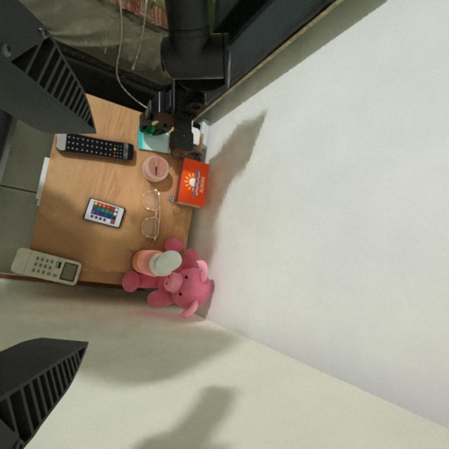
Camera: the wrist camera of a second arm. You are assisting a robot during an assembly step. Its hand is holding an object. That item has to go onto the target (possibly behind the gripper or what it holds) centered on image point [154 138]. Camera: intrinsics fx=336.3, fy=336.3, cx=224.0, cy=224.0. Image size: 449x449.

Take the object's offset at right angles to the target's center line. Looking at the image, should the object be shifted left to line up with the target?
No
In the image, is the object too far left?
Yes
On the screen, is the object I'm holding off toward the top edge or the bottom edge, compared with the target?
top
